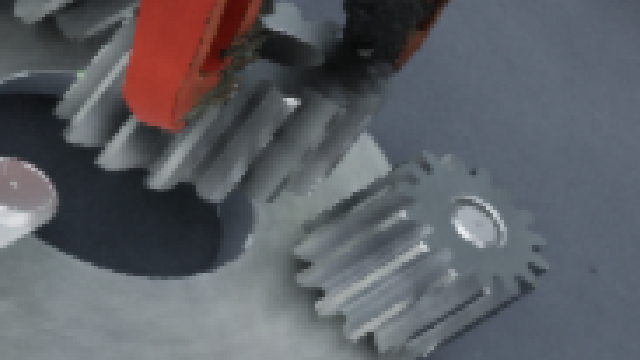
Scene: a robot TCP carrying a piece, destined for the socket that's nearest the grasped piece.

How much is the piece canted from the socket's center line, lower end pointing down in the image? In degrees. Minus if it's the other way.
20
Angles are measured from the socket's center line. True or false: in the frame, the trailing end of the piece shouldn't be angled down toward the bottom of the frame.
False
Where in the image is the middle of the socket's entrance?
[125, 173]
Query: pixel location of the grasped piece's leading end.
[201, 142]
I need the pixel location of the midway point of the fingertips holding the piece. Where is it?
[261, 71]
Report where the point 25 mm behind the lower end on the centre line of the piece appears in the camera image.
[277, 46]
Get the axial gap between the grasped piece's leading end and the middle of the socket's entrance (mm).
13.2 mm
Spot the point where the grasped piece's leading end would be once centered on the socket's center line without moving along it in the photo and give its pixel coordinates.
[190, 136]
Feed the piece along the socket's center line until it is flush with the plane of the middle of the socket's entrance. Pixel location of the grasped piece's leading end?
[137, 179]
